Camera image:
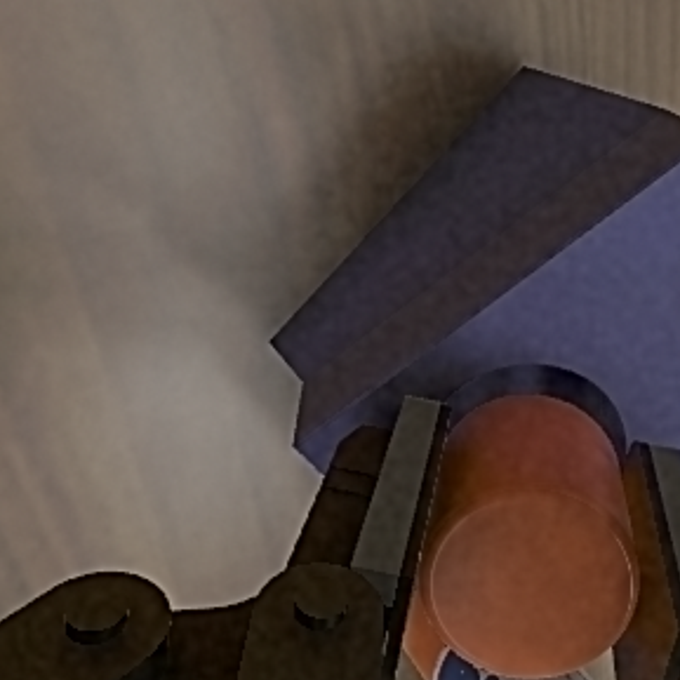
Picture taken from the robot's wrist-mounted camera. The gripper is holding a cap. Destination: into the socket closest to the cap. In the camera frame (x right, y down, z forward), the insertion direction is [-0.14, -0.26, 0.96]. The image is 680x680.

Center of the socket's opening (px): (523, 460)
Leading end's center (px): (527, 479)
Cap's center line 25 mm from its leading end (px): (528, 590)
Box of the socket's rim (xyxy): [417, 363, 626, 551]
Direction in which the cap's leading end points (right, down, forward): [0.04, -0.20, 0.98]
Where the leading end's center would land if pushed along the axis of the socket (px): (522, 462)
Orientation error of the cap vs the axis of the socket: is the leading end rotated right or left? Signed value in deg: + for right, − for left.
9
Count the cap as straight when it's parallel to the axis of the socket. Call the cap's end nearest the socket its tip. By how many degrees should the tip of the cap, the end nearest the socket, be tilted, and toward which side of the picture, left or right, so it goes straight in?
9° to the left
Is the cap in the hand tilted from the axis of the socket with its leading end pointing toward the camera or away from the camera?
Away
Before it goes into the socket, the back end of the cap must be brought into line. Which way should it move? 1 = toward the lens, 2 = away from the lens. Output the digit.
2
